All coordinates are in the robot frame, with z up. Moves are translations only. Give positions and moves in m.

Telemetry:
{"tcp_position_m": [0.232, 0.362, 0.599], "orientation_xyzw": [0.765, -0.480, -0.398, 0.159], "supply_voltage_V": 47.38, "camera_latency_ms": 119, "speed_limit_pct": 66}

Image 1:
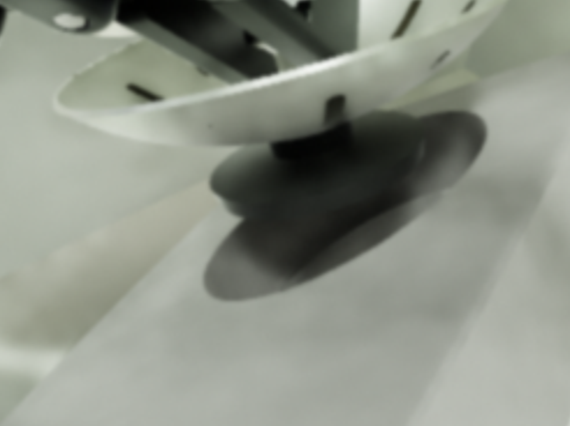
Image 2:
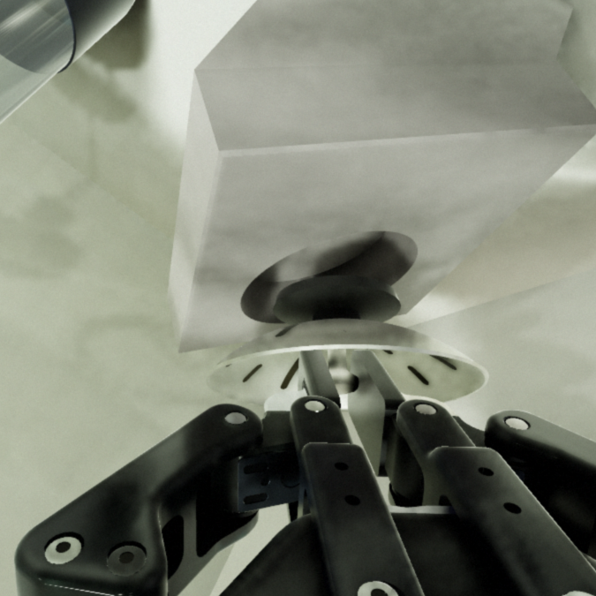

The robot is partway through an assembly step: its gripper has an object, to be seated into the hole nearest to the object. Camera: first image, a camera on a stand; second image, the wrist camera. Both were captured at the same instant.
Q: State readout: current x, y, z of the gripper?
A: [0.232, 0.362, 0.599]
